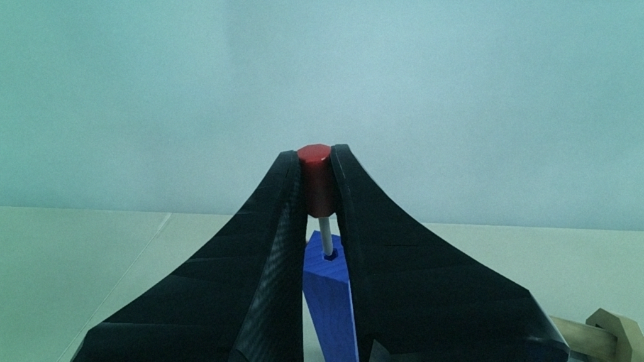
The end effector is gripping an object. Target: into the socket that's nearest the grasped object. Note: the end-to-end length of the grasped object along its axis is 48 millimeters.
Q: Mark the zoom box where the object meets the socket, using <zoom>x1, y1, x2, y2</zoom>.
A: <zoom>280, 190, 380, 290</zoom>
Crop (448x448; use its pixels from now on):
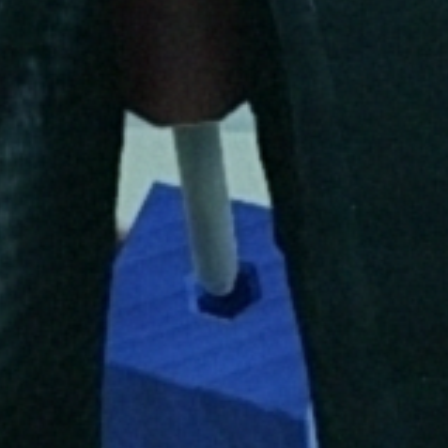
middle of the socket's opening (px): [223, 287]
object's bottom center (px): [219, 289]
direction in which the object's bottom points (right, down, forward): [0.12, 0.86, 0.50]
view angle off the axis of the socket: 35°
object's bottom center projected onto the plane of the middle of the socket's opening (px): [224, 318]

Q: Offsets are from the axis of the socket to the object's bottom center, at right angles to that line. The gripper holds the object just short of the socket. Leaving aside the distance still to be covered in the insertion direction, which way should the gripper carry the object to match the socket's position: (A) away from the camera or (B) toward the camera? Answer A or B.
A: A

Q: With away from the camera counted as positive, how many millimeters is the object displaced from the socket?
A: -3 mm

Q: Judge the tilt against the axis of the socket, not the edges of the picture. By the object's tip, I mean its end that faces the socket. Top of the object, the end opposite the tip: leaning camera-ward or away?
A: Away
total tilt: 9°
